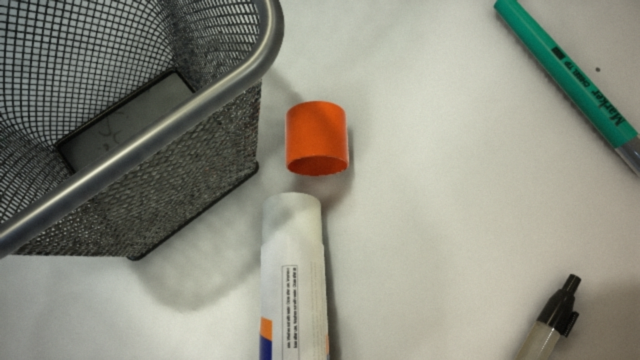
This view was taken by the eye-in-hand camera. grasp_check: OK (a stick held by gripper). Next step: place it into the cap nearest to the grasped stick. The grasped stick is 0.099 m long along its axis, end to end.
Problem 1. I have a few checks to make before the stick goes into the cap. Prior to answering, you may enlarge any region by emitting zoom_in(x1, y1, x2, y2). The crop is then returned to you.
zoom_in(120, 20, 460, 360)
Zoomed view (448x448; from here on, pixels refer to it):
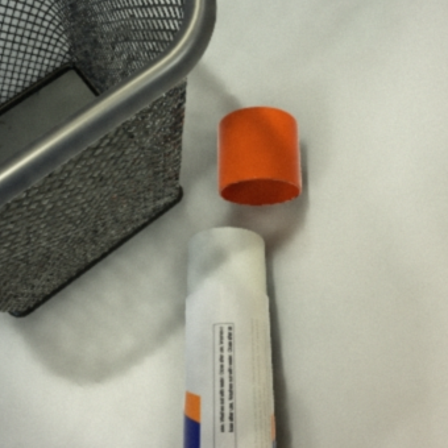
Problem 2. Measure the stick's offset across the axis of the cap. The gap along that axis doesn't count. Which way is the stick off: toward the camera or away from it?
Away from the camera, 5.0 mm.
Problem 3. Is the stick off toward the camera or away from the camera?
away from the camera
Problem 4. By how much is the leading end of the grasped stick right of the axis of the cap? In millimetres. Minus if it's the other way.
-11.4
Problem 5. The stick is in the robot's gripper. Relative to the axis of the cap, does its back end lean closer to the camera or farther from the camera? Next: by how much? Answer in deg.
Closer, 12.3°
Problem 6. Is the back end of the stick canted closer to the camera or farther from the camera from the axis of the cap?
Closer
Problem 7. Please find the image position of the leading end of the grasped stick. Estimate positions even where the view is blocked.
[226, 245]
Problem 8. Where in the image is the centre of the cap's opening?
[260, 193]
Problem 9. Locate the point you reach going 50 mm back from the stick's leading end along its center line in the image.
[228, 401]
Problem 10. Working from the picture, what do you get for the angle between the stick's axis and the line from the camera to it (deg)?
63.6°
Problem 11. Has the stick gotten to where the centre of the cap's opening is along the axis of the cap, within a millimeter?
No
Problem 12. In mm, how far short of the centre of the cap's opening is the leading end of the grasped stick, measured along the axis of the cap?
16.0 mm
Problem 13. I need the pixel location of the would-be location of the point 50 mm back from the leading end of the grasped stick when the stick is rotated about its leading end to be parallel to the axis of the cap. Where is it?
[229, 405]
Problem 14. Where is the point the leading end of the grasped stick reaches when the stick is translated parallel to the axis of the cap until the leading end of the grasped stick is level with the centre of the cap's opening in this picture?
[225, 198]
